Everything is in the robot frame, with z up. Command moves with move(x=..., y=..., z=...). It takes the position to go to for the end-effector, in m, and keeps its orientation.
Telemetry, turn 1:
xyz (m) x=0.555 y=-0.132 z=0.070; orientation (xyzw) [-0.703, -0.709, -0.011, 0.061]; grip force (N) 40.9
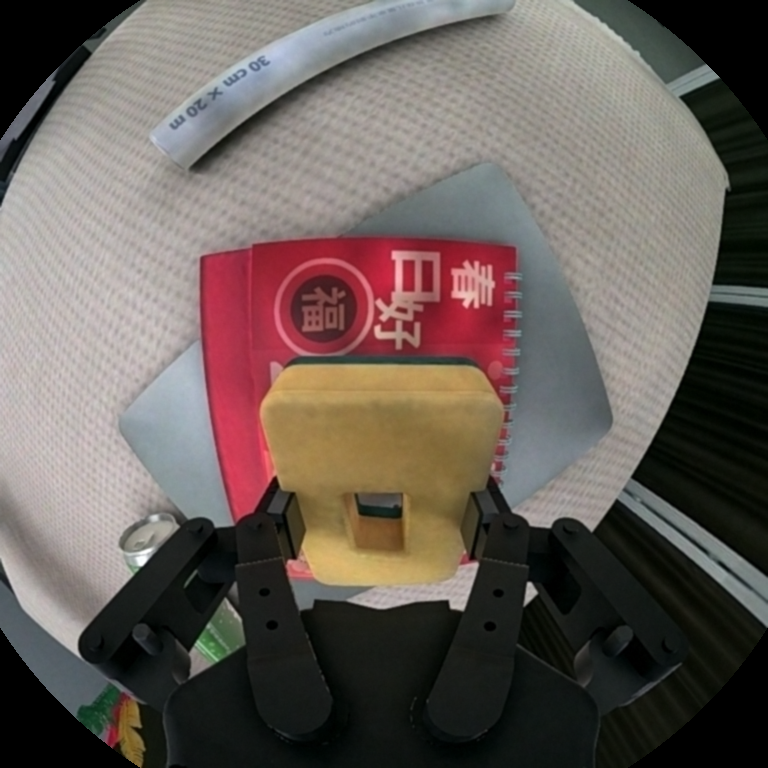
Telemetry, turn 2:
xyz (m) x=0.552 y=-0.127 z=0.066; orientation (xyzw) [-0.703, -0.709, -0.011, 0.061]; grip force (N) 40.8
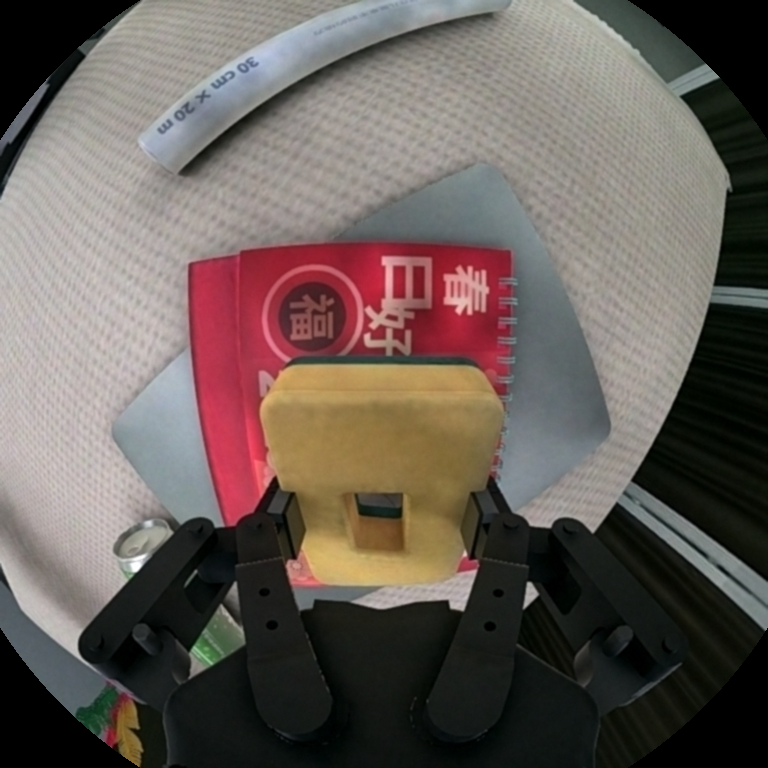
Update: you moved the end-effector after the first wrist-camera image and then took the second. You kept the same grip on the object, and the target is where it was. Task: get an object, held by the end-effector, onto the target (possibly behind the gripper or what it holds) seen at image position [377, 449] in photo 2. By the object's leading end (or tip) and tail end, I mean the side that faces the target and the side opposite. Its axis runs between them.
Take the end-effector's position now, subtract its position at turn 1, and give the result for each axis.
x=-0.003 y=0.005 z=-0.004

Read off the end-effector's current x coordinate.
0.552

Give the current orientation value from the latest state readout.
[-0.703, -0.709, -0.011, 0.061]
